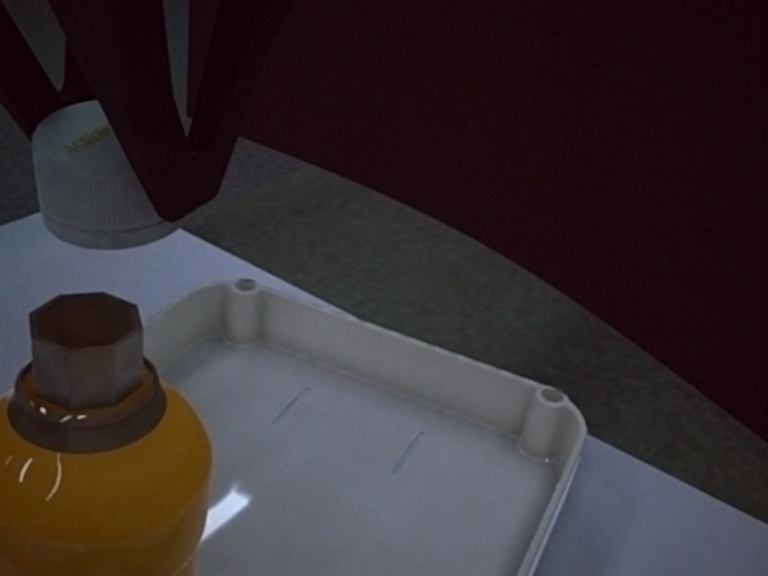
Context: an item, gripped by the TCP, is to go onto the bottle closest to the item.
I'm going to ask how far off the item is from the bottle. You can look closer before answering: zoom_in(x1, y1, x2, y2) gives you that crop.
zoom_in(0, 30, 380, 410)
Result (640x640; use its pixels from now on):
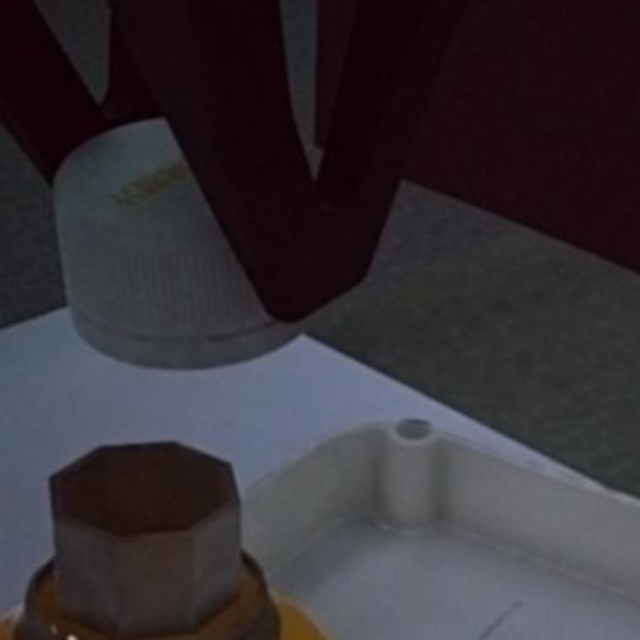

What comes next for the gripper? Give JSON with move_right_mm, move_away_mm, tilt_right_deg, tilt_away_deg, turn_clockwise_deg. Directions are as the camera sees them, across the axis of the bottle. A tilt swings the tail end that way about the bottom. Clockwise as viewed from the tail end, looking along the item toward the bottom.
{"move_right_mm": -7.4, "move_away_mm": 0.2, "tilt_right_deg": 5, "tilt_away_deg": 4, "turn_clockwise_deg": 0}
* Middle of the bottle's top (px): (145, 489)
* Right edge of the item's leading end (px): (324, 293)
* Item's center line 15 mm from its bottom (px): (186, 198)
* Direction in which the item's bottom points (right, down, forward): [-0.06, 0.80, 0.59]
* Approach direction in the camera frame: [-0.13, 0.85, 0.51]

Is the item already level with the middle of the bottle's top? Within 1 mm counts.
No
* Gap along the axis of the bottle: 28 mm
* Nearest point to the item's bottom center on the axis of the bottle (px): (138, 302)
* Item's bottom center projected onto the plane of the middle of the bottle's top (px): (202, 488)
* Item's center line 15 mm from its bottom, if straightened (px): (198, 193)
